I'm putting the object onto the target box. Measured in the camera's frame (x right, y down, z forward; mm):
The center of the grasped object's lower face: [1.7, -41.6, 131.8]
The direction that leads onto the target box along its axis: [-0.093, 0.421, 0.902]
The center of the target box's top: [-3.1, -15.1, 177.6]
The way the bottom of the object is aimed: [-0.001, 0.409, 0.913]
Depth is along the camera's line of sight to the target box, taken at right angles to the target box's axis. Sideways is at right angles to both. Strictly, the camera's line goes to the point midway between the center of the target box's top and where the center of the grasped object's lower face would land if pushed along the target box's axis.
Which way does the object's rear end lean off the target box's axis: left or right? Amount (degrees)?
left, 5.1 deg

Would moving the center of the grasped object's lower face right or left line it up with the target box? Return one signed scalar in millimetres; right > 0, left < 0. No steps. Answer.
0.7

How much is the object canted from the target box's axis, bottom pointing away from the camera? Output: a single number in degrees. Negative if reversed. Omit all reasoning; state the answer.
1.5

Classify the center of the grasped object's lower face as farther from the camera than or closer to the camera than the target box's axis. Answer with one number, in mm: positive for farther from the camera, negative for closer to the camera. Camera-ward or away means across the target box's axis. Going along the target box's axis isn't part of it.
4.6
